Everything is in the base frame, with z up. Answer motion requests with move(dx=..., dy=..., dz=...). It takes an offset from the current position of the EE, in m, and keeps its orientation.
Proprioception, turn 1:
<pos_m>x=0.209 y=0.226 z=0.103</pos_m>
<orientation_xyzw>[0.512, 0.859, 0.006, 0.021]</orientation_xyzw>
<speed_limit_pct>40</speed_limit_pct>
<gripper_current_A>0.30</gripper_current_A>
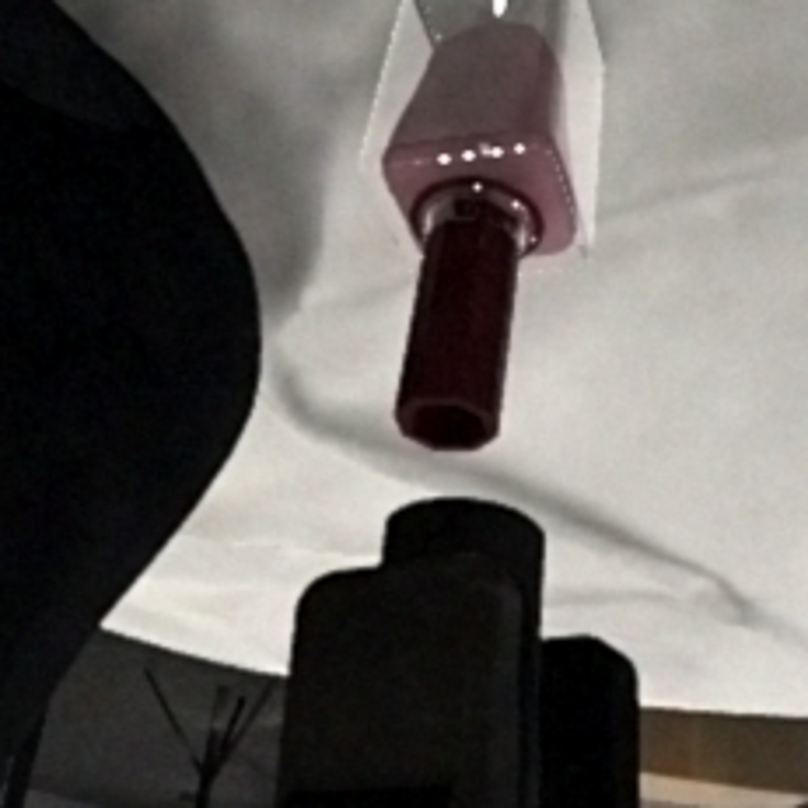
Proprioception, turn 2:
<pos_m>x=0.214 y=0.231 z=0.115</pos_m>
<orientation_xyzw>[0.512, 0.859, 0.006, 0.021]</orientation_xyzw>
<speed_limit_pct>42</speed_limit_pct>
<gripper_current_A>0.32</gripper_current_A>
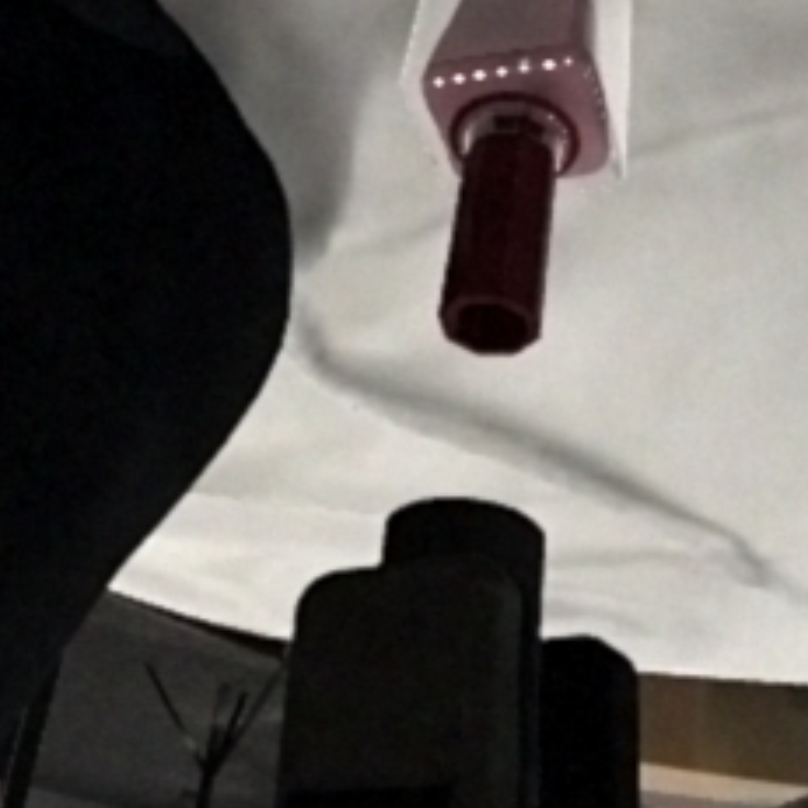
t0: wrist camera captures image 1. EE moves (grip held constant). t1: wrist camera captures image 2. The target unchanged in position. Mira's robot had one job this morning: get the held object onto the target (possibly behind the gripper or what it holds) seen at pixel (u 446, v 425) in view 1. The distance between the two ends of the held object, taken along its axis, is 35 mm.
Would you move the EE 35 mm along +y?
move(dx=0.000, dy=0.035, dz=0.000)
